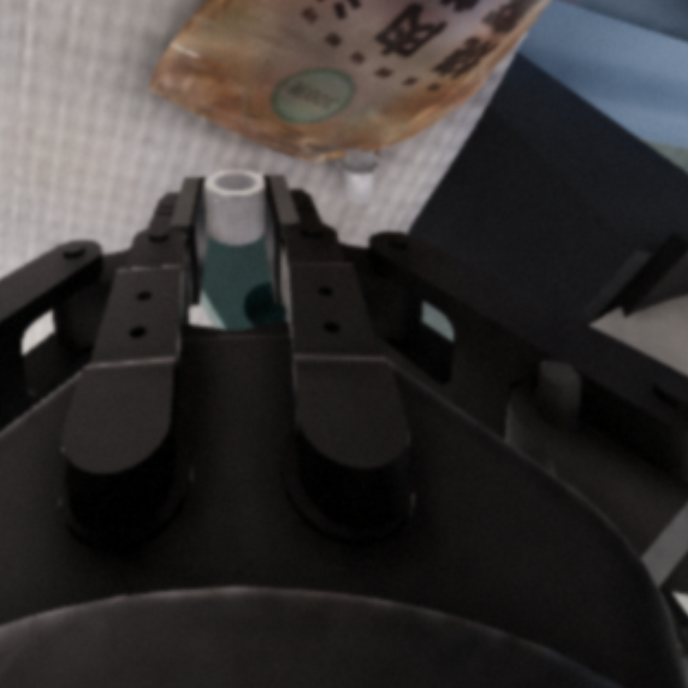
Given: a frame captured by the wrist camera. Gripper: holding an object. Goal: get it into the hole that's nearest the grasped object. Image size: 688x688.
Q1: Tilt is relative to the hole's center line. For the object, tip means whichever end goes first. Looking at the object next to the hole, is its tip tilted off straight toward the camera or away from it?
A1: Its tip is tilted off toward the camera.
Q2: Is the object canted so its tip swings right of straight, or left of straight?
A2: Left
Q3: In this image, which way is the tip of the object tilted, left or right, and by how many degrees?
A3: Left, 8 degrees
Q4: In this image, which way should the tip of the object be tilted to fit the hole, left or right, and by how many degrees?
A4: Right, 8 degrees
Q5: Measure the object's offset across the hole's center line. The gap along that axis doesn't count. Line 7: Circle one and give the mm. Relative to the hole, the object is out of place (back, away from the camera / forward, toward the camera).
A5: Forward, toward the camera, 3.7 mm
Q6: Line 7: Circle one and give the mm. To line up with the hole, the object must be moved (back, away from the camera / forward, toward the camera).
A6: Back, away from the camera, 3.7 mm
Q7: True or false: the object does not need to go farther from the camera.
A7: False
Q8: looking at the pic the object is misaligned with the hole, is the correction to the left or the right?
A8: to the right
